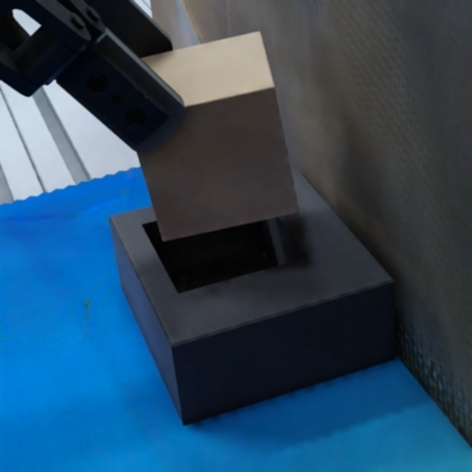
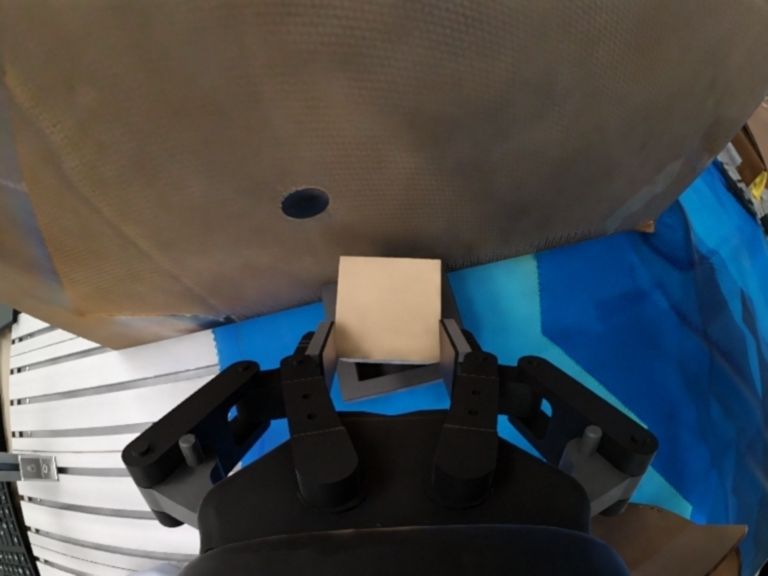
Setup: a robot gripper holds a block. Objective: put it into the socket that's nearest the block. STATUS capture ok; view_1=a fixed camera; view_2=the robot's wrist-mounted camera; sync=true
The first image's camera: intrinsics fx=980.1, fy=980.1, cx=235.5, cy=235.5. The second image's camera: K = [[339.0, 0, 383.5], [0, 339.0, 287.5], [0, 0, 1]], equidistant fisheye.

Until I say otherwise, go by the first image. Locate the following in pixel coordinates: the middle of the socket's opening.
(221, 240)
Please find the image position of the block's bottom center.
(226, 192)
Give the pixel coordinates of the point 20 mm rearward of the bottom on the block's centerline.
(214, 145)
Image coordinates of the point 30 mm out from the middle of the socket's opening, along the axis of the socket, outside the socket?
(214, 171)
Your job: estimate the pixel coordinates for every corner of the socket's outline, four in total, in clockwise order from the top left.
(141, 224), (260, 193), (308, 257), (178, 293)
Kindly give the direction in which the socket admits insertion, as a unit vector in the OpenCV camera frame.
[0.08, 0.83, 0.55]
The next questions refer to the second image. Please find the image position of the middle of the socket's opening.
(387, 336)
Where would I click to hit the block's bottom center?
(388, 322)
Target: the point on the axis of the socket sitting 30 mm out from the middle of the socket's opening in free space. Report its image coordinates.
(388, 324)
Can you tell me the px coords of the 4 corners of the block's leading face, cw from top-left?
(350, 282), (428, 285), (427, 364), (345, 361)
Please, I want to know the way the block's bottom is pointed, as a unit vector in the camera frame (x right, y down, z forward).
[0.01, 0.25, 0.97]
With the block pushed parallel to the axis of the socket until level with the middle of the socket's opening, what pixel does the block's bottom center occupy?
(387, 330)
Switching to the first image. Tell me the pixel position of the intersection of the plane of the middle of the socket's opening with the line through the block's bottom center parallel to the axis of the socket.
(231, 238)
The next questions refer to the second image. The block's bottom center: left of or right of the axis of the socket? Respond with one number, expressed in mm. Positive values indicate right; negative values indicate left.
-0.1
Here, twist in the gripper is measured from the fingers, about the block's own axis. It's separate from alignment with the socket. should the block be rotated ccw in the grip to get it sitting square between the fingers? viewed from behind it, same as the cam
yes
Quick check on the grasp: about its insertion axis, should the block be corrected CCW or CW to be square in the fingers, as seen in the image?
CCW
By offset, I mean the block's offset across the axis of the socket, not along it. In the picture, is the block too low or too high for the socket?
It's too high in the picture.
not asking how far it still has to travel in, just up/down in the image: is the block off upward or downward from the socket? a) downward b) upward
b
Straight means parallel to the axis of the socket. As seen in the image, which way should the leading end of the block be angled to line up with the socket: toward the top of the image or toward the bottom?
bottom
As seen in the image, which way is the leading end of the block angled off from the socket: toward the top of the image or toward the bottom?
top
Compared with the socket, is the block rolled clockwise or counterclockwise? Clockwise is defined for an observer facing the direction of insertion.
clockwise
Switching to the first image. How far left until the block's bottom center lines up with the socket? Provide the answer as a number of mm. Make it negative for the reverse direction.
3.6
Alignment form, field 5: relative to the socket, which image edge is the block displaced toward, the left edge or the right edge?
Right edge
